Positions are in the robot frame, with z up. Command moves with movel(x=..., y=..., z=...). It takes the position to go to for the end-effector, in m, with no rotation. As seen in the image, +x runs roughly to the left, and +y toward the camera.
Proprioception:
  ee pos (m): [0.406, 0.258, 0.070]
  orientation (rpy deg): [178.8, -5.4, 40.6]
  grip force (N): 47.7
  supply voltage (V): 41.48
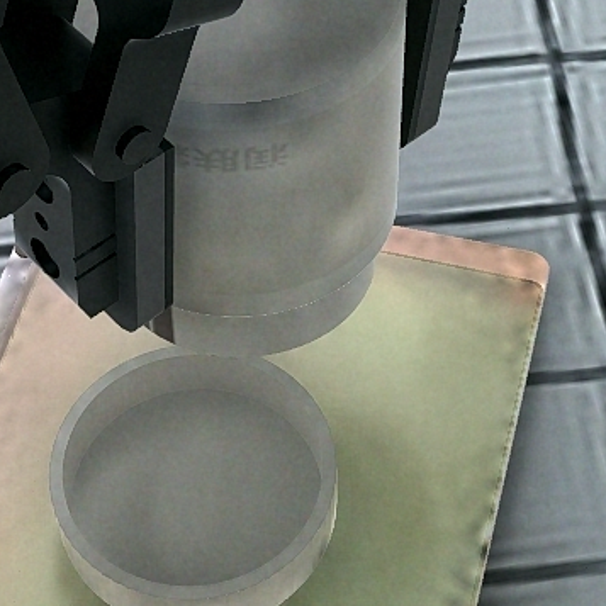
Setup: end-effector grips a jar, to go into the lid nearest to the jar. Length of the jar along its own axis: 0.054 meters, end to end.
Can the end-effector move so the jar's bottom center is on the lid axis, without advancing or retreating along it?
movel(x=0.416, y=0.281, z=0.070)
